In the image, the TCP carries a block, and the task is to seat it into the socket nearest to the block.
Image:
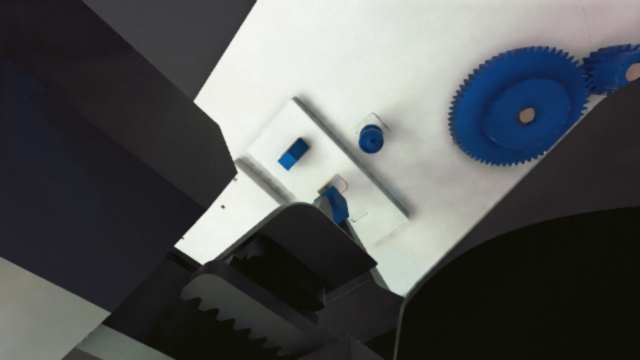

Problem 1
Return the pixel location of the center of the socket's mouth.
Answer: (332, 189)
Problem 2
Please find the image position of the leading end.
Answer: (327, 196)
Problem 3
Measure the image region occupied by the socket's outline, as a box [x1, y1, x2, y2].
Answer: [318, 176, 345, 200]
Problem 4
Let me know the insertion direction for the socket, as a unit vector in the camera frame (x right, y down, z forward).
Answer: [0.18, -0.42, 0.89]
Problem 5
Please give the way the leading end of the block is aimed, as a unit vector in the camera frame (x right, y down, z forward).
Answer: [0.02, -0.45, 0.89]
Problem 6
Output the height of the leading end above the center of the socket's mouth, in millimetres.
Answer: 14.0
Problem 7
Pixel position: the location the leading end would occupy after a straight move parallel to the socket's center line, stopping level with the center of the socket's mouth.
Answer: (330, 187)
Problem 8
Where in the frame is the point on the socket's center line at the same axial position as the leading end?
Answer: (330, 199)
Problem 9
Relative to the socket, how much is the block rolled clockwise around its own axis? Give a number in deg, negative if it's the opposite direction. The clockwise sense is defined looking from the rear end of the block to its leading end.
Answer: 3
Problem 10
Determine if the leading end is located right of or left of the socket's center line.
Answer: Left
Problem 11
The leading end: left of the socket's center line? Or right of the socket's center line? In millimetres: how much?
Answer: 2.2 mm left
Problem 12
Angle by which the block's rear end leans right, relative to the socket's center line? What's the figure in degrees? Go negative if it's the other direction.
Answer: 9
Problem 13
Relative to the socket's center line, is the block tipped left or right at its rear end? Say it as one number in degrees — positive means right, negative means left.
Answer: 9
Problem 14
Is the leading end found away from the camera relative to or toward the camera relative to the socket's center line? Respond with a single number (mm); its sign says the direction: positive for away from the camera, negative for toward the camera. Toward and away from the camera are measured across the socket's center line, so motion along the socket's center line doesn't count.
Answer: -1.2
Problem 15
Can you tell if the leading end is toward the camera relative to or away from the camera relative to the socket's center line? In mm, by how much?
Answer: 1.2 mm toward
